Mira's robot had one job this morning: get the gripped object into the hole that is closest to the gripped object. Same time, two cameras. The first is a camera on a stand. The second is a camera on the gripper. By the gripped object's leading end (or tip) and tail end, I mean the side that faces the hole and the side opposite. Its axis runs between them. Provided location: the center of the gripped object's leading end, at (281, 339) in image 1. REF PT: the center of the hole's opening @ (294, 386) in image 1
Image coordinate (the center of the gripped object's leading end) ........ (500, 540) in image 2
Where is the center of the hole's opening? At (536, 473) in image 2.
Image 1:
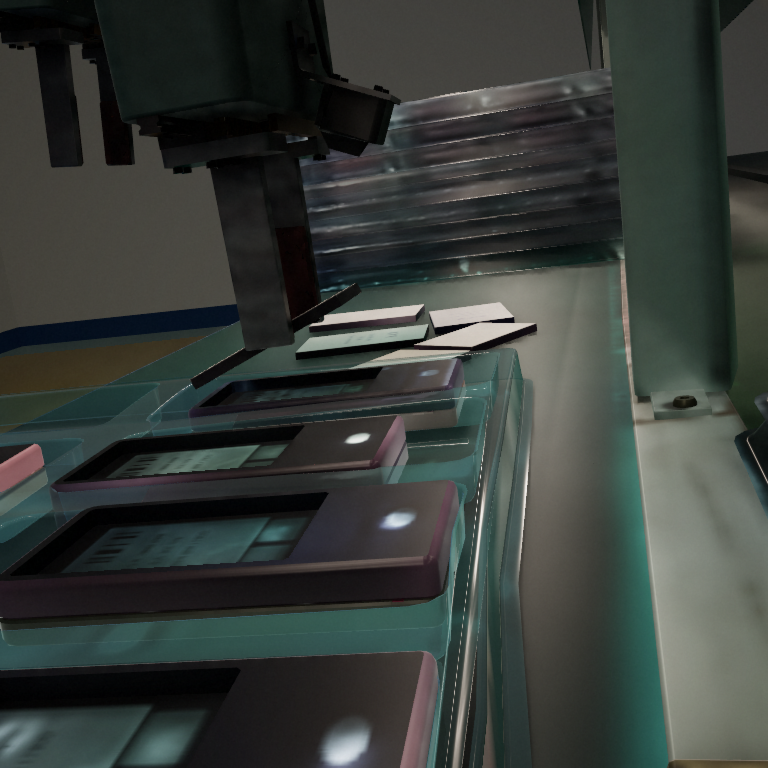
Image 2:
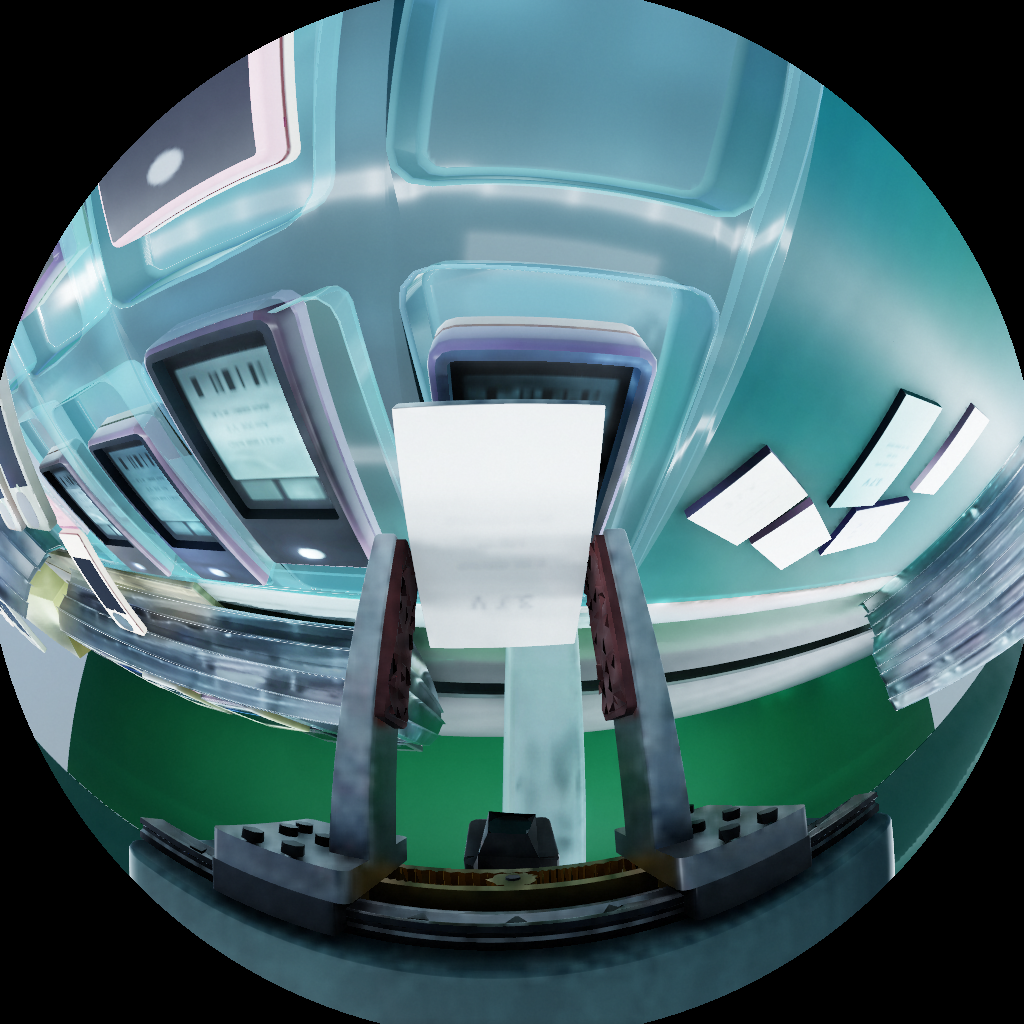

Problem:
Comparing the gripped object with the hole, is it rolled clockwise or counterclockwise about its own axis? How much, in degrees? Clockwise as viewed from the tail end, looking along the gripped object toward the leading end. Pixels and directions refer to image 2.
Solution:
0.2 deg counterclockwise
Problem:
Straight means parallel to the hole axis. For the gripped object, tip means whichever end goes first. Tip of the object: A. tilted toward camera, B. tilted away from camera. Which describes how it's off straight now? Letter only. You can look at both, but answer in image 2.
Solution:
B
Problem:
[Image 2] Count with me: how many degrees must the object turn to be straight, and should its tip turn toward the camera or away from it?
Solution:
22.8 degrees, toward the camera.
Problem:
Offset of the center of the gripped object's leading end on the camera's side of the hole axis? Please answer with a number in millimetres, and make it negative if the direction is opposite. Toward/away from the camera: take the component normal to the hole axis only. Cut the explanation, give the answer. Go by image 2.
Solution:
0.0
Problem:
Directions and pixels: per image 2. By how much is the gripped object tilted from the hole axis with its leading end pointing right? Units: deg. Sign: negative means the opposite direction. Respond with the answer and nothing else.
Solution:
-2.7
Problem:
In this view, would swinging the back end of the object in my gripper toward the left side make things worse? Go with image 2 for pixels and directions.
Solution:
No
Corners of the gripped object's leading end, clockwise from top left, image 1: (195, 390), (229, 368), (362, 291), (342, 305)
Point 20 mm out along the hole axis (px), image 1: (286, 339)
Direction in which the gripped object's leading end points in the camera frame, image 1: [0.50, 0.86, 0.11]
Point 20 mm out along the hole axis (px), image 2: (542, 532)
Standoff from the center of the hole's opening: 21.8 mm
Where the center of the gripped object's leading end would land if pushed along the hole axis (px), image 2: (499, 475)
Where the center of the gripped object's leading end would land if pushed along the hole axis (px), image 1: (289, 392)
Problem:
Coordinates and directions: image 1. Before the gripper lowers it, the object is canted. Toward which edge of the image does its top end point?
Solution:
Left
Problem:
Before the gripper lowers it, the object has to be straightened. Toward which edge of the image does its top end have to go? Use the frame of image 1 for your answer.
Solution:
Right
